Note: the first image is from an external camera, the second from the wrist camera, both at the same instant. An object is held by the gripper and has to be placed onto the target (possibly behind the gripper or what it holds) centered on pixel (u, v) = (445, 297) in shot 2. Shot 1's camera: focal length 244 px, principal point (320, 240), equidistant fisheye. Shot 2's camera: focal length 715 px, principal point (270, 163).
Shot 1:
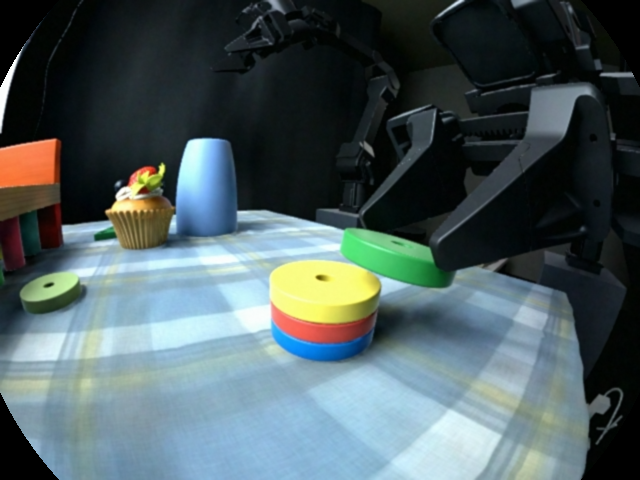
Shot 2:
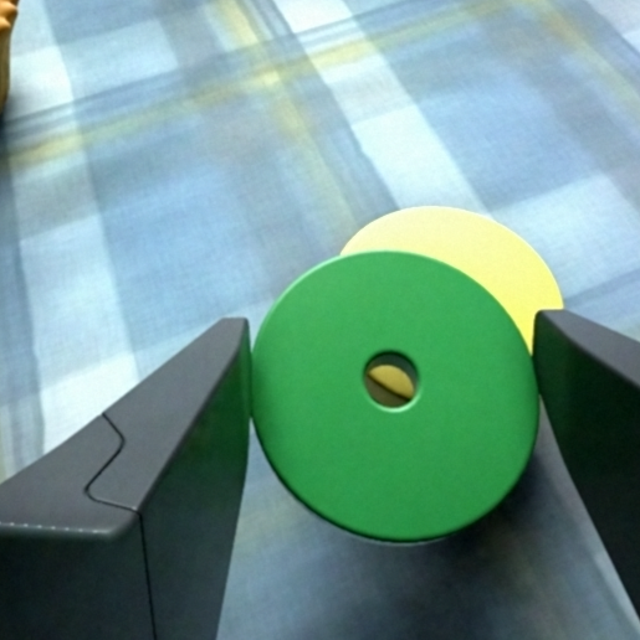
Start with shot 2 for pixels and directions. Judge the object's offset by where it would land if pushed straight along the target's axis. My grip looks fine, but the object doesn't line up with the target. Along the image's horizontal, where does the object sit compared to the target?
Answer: To the left of it.
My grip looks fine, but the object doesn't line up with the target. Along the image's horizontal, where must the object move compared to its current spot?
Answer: To the right of it.
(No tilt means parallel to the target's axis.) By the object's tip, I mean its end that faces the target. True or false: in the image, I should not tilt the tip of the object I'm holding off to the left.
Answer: True
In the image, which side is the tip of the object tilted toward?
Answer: Left
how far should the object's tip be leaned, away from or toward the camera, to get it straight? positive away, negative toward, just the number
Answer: -9.6°
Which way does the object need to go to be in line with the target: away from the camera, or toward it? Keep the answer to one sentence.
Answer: It needs to go away from the camera.
